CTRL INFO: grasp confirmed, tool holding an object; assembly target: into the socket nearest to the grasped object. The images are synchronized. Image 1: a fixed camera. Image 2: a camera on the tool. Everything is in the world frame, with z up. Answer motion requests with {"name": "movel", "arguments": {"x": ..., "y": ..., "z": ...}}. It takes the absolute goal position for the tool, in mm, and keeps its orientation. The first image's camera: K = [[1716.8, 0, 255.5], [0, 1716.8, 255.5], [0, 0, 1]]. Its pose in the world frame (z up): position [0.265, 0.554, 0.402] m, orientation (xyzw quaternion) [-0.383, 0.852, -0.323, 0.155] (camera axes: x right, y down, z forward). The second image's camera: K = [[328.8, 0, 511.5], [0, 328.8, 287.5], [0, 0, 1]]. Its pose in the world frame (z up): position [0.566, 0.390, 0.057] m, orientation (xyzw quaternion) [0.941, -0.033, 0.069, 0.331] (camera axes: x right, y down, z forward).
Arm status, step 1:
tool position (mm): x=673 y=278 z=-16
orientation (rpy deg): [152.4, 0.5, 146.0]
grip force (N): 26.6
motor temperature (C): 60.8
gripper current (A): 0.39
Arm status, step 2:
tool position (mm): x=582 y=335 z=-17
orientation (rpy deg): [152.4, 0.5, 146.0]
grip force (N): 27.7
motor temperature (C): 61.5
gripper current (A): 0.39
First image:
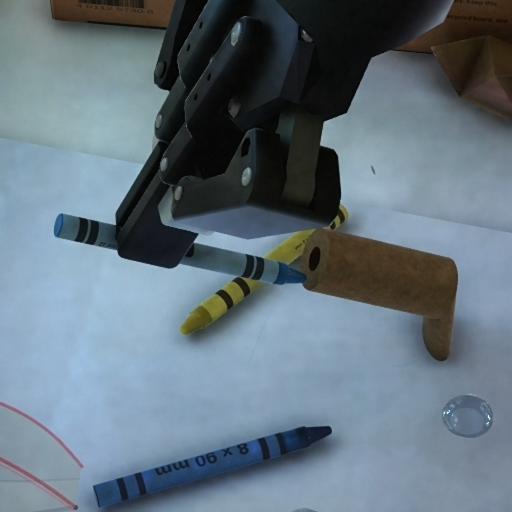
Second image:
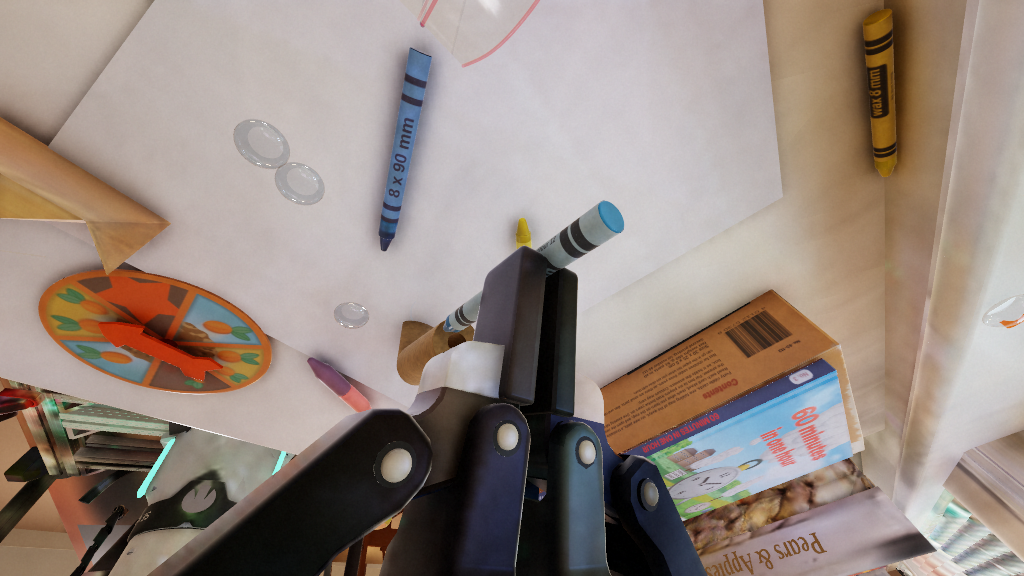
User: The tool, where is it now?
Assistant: x=582 y=335 z=-17

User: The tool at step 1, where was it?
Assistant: x=673 y=278 z=-16

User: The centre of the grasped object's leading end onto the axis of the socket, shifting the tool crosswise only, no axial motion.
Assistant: {"name": "movel", "arguments": {"x": 587, "y": 330, "z": -14}}
